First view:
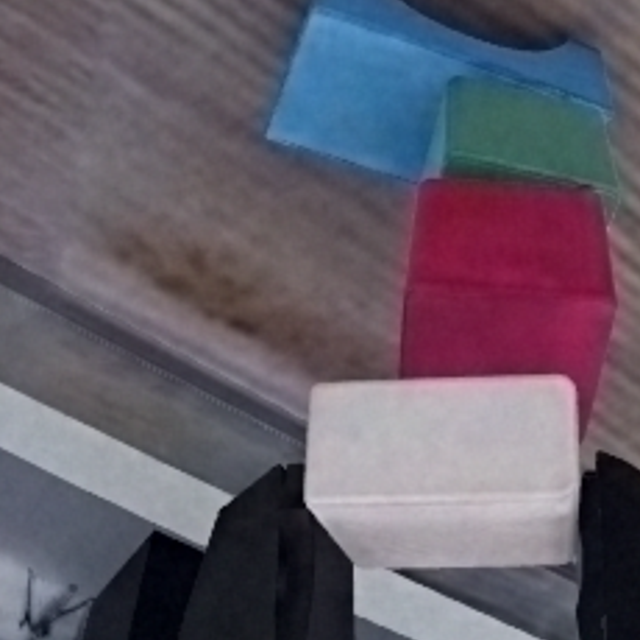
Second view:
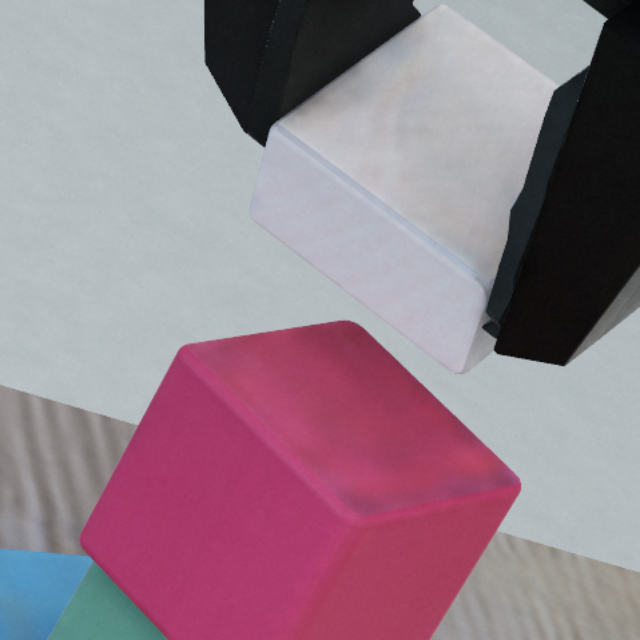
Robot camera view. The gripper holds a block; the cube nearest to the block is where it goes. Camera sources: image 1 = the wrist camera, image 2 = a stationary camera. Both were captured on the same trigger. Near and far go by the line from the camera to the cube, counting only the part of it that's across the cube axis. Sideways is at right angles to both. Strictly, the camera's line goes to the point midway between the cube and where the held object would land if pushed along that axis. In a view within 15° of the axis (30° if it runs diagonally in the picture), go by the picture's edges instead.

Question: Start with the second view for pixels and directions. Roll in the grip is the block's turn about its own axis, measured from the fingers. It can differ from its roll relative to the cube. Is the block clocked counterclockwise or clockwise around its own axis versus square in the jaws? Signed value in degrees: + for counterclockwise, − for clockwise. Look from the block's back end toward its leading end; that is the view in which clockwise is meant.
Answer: +1
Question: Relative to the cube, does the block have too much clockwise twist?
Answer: No.
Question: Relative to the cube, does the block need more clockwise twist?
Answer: Yes.
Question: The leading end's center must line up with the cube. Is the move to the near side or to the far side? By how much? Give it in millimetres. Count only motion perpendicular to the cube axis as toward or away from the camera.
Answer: 10.3 mm to the near side
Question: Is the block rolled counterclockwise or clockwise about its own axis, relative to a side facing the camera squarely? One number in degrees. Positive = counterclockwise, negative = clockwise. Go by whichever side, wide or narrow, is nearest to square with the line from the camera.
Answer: -26
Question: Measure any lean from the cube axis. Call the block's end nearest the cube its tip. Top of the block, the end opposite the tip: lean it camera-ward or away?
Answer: Away
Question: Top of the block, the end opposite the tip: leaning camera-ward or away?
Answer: Camera-ward
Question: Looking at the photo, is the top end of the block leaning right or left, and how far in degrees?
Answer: Left, 9°
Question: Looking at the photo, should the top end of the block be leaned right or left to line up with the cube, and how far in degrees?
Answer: Right, 9°
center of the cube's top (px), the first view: (501, 376)
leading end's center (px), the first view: (453, 423)
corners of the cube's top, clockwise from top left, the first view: (403, 284), (621, 302), (583, 455), (394, 443)
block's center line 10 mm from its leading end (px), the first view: (452, 498)
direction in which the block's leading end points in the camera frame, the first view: [-0.02, -0.94, 0.34]
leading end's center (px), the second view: (435, 233)
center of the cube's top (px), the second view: (358, 411)
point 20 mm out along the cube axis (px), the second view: (445, 268)
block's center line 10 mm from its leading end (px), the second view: (455, 171)
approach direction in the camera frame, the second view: [-0.40, 0.75, 0.52]
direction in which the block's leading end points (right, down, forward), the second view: [-0.11, 0.62, 0.77]
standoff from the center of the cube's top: 18.0 mm
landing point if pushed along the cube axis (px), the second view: (359, 361)
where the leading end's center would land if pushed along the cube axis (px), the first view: (455, 331)
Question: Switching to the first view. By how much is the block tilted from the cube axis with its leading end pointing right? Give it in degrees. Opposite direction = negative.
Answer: 0
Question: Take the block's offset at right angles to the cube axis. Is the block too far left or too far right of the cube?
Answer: left
